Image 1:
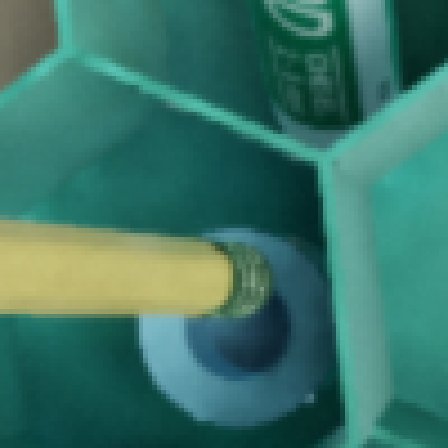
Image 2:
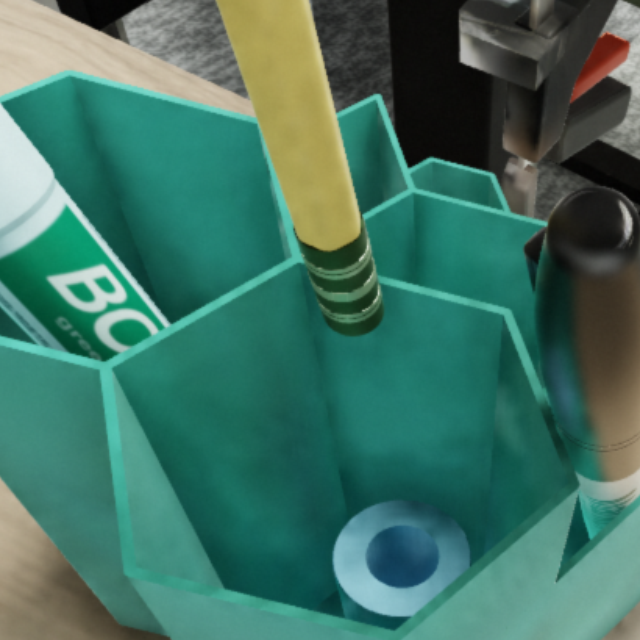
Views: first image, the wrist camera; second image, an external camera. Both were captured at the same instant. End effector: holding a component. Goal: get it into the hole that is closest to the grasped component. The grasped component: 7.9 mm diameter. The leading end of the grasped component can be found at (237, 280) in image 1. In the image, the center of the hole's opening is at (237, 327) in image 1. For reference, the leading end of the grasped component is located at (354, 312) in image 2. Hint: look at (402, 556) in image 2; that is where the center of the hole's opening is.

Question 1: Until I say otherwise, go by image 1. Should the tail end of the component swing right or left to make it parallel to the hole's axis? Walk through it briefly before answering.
Leading end at (237, 280)
50 mm back along its center line: (78, 270)
If it were straight, that would be at (176, 284)
The difference has a component of 99.2 px left
At about 11.8 px/mm, that's 99.2 / 11.8 = 8.4 mm
Its tail end leans asin(8.4 / 50) = 10° that way, so its leading end points right
So: right

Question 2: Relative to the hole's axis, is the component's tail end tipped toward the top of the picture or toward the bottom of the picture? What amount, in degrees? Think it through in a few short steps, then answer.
Leading end at (237, 280)
50 mm back along its center line: (78, 270)
If it were straight, that would be at (176, 284)
The difference has a component of 13.3 px toward the top of the picture
At about 11.85 px/mm, that's 13.3 / 11.85 = 1.1 mm
Its tail end leans asin(1.1 / 50) = 1° that way, so its leading end points toward the bottom of the picture
So: up, 1 deg

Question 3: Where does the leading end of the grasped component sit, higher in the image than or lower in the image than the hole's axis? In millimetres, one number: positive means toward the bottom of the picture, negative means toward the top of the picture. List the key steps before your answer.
Leading end at (237, 280), hole at (237, 327)
Gap along the axis ≈ 49.2 mm
Pushed straight in, it lands at (278, 277)
Its miss has a component of 50.0 px toward the top of the picture
Scale that way ≈ 8.14 px/mm
Offset = 50.0 / 8.14 = 6.1 mm
So: -6.1
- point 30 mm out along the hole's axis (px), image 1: (209, 334)
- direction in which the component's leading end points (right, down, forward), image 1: [0.41, 0.05, 0.91]
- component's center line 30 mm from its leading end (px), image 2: (291, 97)
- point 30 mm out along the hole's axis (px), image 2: (392, 451)
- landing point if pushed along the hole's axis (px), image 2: (382, 522)
